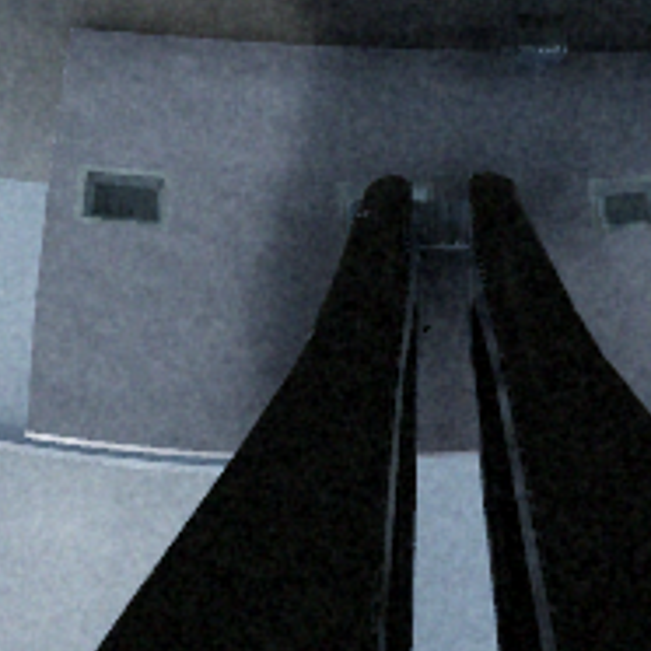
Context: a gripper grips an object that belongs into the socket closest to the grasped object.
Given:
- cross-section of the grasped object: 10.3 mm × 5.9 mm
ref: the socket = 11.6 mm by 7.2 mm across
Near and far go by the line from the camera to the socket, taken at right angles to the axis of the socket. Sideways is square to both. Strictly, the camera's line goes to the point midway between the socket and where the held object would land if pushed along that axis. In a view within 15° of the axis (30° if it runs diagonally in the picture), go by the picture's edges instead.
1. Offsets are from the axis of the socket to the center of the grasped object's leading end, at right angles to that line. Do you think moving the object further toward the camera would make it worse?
Yes

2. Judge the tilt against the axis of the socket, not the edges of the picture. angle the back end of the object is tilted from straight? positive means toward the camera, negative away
+16°

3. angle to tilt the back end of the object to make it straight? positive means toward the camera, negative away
-16°

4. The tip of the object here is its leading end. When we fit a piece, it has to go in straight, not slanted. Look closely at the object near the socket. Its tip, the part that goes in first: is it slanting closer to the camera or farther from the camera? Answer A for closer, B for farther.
B

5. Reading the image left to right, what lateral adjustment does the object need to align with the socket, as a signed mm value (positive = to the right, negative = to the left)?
-7 mm
